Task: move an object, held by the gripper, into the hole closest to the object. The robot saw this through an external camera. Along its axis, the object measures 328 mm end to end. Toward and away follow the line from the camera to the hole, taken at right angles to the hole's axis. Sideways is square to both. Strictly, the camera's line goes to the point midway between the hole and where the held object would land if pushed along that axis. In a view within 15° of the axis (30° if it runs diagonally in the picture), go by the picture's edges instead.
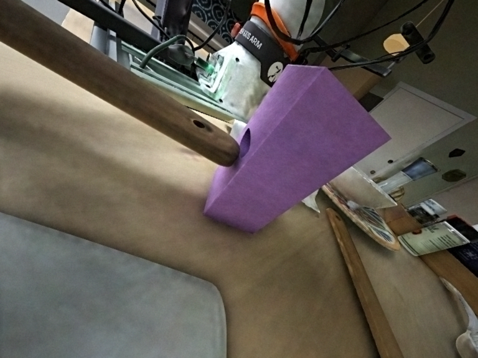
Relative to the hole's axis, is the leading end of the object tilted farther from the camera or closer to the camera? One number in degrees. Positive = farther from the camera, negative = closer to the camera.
1
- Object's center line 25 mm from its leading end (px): (193, 131)
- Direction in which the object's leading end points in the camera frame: [0.83, 0.45, 0.33]
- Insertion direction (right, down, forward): [0.84, 0.44, 0.32]
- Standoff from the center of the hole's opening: 0.9 mm
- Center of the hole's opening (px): (244, 143)
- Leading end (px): (235, 157)
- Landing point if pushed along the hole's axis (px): (236, 157)
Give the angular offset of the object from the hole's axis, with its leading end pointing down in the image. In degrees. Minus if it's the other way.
1
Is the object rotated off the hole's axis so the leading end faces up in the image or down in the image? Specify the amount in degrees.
1° down
